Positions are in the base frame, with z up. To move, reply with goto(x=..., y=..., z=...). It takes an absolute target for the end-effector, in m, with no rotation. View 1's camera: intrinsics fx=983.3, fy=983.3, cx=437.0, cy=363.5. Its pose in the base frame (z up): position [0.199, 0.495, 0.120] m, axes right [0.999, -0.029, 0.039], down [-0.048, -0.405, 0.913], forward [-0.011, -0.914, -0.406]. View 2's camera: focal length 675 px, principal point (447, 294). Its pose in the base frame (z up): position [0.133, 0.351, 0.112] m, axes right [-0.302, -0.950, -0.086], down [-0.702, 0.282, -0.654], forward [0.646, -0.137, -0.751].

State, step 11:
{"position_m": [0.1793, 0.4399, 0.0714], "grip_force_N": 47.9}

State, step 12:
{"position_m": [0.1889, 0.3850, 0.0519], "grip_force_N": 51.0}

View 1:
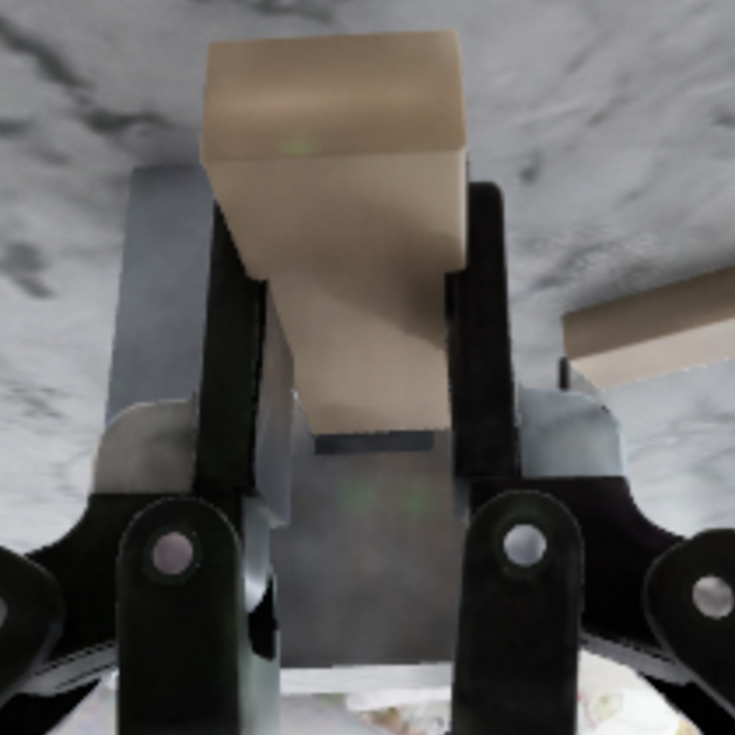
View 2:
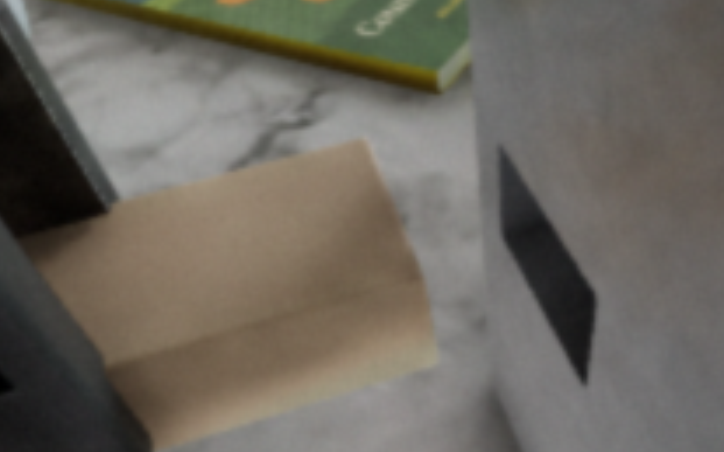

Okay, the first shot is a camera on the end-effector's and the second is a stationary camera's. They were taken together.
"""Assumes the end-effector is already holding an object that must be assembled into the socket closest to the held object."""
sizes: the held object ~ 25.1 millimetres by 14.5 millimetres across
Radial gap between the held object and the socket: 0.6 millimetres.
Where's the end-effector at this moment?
[0.1889, 0.3850, 0.0519]

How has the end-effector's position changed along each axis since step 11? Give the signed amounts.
[0.0096, -0.0549, -0.0195]
